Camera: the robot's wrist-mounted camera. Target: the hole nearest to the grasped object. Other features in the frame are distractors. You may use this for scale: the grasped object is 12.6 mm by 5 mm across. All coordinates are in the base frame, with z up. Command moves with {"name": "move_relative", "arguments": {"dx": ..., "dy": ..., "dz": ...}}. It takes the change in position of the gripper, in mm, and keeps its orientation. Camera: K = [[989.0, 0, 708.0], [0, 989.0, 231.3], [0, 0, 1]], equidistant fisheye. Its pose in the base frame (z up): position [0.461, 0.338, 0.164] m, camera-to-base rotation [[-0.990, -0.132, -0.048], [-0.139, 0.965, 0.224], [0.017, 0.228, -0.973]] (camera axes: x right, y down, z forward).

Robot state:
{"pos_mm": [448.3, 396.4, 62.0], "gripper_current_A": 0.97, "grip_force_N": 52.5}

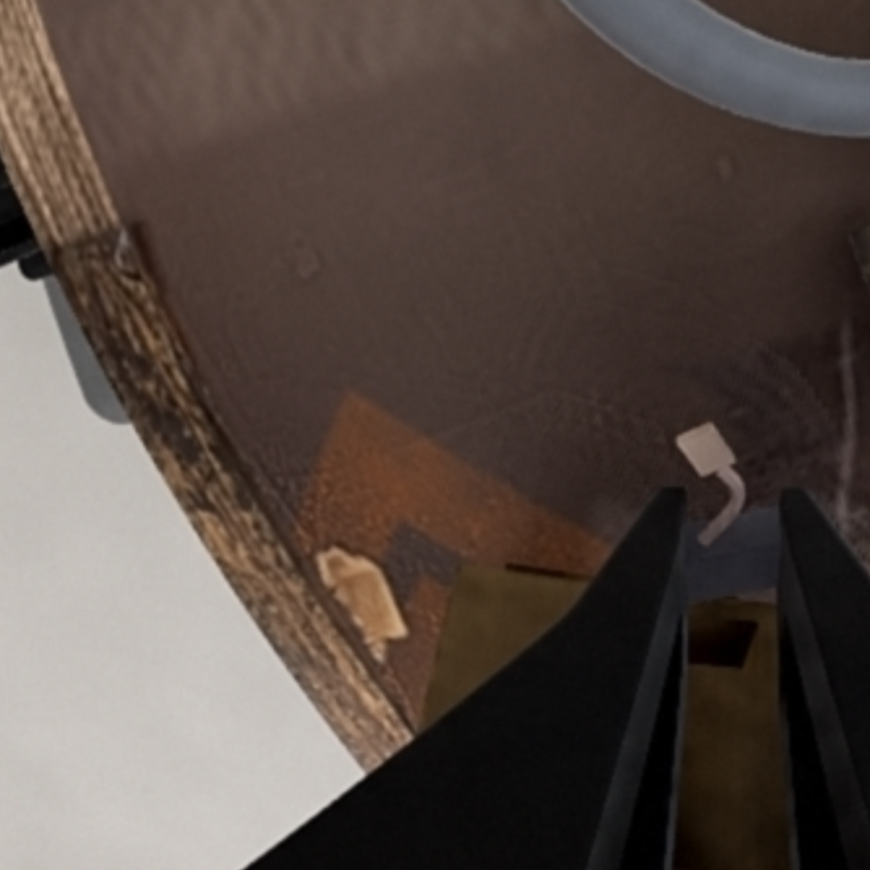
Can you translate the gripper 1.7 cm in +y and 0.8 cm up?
{"name": "move_relative", "arguments": {"dx": 0.0, "dy": 17.0, "dz": 8.0}}

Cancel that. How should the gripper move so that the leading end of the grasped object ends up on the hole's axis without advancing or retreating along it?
{"name": "move_relative", "arguments": {"dx": 1.8, "dy": 0.0, "dz": 0.0}}
